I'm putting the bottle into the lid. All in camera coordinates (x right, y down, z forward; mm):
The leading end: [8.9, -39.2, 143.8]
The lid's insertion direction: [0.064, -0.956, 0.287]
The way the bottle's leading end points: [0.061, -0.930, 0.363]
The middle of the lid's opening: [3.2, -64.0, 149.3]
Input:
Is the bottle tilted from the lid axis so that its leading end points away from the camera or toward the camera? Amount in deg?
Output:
away, 5 deg
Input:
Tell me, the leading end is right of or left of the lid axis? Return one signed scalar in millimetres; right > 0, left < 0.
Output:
+7
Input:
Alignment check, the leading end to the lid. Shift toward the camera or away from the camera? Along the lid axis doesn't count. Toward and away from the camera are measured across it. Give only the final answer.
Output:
toward
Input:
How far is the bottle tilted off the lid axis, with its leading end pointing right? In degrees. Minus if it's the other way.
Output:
0
